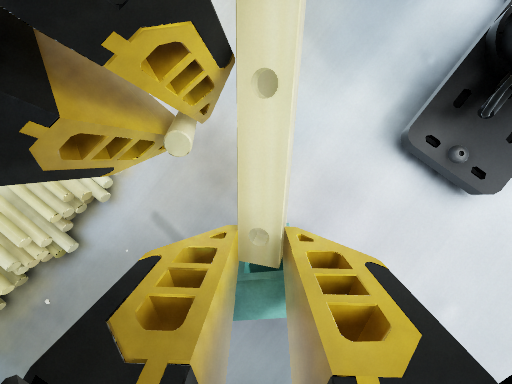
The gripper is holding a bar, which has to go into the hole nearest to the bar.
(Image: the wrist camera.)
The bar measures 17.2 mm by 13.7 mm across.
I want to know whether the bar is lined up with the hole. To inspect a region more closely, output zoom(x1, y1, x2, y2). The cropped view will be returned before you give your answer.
zoom(130, 84, 430, 384)
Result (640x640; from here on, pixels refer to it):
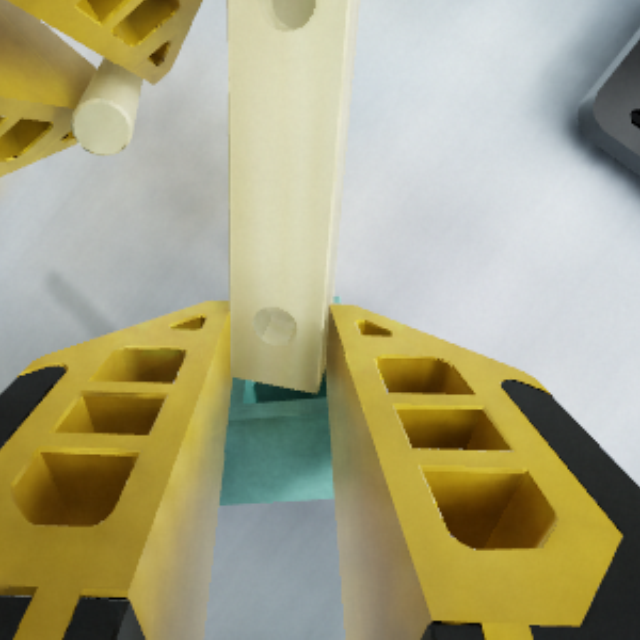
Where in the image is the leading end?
(281, 363)
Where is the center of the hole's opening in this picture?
(287, 375)
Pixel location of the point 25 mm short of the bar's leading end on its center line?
(285, 252)
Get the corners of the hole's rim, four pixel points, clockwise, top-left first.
(247, 355), (327, 348), (332, 397), (243, 404)
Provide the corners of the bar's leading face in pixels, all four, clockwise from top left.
(249, 336), (328, 350), (318, 395), (229, 377)
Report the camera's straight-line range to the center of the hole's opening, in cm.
12.0 cm
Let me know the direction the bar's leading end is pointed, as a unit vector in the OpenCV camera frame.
[-0.02, 0.91, 0.41]
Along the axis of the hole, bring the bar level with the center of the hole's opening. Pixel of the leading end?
(287, 404)
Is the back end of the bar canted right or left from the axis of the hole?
right
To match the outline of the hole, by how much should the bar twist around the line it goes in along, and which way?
Anticlockwise, 13°.
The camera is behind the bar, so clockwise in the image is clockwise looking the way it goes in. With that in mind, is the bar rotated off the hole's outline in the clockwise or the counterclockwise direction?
It's rotated off in the clockwise direction.
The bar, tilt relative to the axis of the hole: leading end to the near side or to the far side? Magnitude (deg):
near side, 1°
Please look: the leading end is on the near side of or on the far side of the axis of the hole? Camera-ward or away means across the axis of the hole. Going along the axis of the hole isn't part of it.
near side
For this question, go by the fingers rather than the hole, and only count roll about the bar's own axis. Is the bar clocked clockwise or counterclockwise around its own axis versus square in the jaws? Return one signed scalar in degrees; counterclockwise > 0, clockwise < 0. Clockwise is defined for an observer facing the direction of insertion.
-13
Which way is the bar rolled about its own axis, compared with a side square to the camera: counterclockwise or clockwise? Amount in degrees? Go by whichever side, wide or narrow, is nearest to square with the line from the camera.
clockwise, 12°
